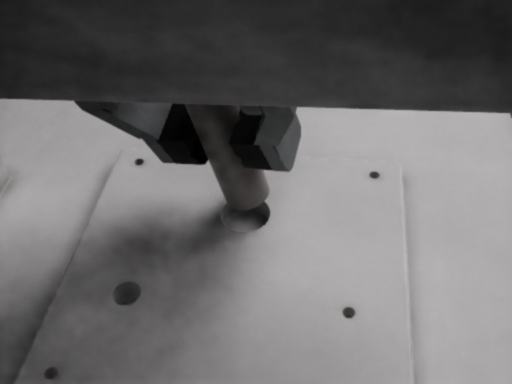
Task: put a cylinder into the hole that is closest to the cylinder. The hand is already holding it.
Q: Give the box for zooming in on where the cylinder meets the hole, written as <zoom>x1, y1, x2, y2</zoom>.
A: <zoom>120, 70, 330, 280</zoom>
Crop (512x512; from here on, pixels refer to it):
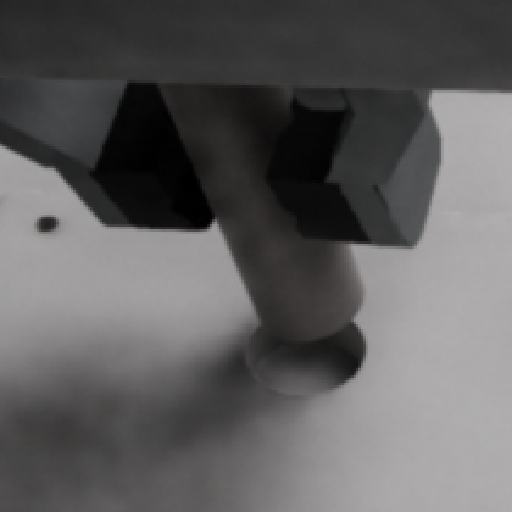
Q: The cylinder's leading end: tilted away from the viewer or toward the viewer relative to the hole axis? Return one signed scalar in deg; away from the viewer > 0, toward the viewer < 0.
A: 2.0
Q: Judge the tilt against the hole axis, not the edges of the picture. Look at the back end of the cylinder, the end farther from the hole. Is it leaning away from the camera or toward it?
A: Toward it
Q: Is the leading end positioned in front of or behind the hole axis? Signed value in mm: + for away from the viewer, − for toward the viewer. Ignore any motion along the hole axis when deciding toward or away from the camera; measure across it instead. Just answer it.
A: 4.0
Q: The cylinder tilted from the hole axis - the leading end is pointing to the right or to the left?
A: right
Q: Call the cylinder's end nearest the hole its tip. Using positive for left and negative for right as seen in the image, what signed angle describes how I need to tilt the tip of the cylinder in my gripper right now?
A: 11.2°
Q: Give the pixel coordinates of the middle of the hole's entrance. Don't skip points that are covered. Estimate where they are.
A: (305, 349)
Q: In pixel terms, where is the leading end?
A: (311, 302)
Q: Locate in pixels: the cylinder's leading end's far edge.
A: (307, 263)
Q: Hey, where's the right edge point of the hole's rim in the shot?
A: (365, 344)
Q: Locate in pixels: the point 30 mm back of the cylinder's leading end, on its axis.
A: (253, 149)
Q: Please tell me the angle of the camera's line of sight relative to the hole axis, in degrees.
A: 43.7°
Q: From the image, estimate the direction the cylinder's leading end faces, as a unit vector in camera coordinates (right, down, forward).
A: [0.24, 0.66, 0.71]
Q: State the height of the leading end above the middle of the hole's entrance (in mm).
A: 5.6 mm
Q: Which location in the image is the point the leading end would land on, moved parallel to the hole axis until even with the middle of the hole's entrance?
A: (313, 329)
